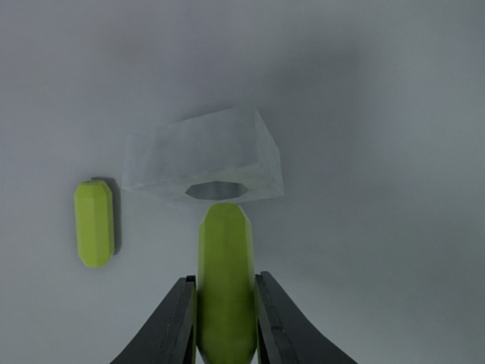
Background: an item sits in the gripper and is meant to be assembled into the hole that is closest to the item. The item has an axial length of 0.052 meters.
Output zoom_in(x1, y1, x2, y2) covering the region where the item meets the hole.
zoom_in(90, 74, 380, 364)
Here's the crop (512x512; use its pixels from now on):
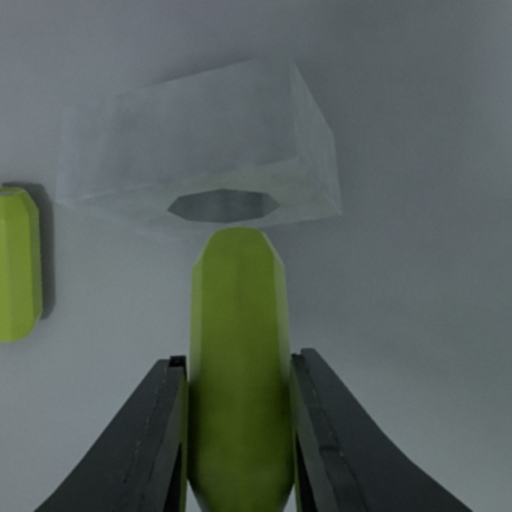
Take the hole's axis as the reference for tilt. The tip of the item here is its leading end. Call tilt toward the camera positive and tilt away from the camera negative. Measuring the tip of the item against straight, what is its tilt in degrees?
-10.3°
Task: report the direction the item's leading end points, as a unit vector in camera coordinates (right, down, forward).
[-0.05, -0.87, 0.49]
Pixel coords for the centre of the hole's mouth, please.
(224, 207)
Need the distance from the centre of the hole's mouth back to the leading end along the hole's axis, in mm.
5.7 mm
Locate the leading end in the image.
(237, 237)
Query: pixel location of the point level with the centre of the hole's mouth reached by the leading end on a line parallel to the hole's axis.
(236, 213)
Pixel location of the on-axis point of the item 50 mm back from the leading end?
(243, 503)
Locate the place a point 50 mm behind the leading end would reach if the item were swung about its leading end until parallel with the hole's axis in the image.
(247, 494)
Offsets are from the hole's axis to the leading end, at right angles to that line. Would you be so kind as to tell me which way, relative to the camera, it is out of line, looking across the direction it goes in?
Away from the camera
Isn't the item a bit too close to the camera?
No
